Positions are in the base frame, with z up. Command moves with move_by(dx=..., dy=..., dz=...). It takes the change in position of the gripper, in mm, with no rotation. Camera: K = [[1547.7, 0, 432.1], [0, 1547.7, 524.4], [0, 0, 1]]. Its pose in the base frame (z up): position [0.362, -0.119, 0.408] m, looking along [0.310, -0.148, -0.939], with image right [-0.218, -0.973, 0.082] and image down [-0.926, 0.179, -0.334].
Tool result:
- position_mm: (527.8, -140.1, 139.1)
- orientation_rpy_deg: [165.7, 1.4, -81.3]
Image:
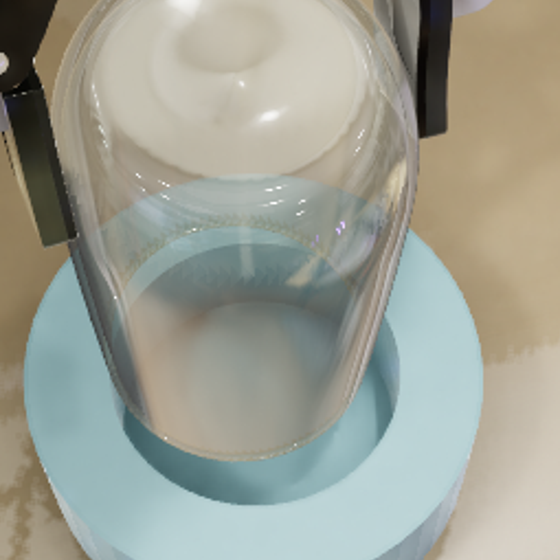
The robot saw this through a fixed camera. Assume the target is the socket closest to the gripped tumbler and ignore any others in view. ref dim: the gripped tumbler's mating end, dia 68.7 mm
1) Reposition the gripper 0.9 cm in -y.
move_by(dx=0.0, dy=-9.0, dz=0.0)
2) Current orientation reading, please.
[165.7, 1.4, -81.3]
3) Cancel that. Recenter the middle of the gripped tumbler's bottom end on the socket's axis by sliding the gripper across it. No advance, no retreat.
move_by(dx=-7.6, dy=-3.1, dz=0.0)
